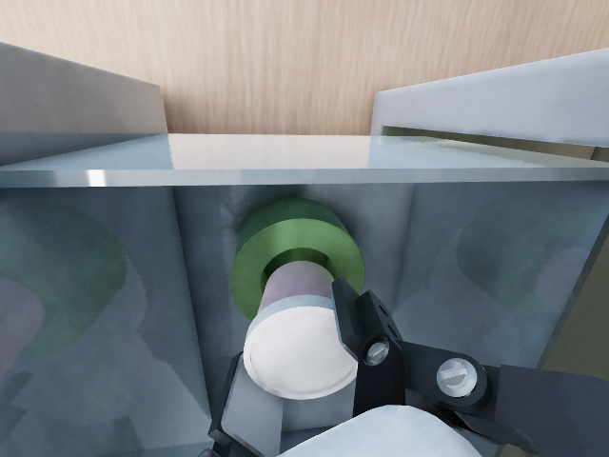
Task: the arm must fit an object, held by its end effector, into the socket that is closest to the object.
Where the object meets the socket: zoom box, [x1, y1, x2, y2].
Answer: [210, 200, 380, 370]
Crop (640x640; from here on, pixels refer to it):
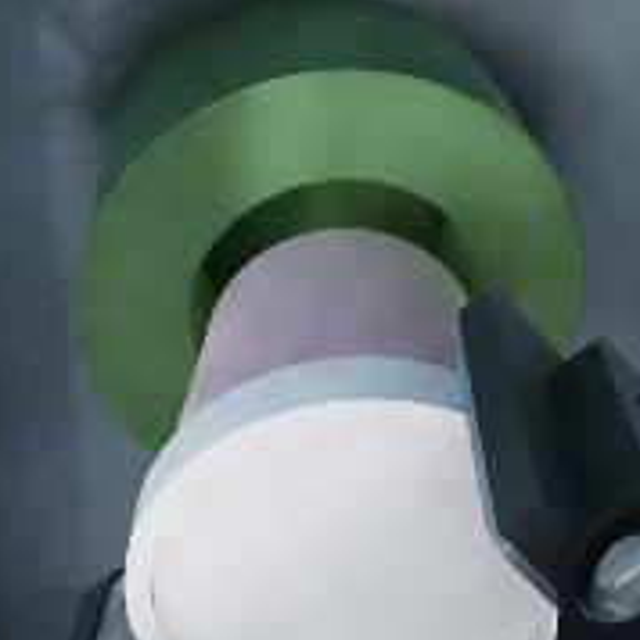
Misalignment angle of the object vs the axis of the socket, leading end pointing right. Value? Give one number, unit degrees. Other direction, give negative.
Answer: 4.3
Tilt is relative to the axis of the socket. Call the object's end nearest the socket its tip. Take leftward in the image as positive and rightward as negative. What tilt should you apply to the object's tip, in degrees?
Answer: 4.3°
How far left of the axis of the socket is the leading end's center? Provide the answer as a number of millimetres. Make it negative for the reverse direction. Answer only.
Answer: 0.5
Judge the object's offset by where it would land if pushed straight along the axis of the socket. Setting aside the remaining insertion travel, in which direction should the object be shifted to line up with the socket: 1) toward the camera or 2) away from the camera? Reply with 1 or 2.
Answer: 1
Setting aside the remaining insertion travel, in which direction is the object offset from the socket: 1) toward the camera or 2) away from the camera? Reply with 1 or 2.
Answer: 2
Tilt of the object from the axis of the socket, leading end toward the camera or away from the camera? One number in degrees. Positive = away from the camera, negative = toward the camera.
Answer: 1.4
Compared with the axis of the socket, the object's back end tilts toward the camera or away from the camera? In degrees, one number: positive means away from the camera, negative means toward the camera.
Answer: -1.4
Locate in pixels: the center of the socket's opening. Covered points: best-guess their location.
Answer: (338, 310)
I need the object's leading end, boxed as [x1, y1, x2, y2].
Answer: [208, 228, 475, 451]
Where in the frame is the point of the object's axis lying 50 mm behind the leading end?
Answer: (359, 589)
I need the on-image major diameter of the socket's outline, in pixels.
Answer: 296 px
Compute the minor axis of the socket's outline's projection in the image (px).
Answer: 246 px
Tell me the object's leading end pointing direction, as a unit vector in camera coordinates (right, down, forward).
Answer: [-0.05, -0.38, 0.93]
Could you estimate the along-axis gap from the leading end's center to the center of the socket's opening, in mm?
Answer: 7.1 mm
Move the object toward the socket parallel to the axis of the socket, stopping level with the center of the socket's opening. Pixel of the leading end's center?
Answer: (337, 320)
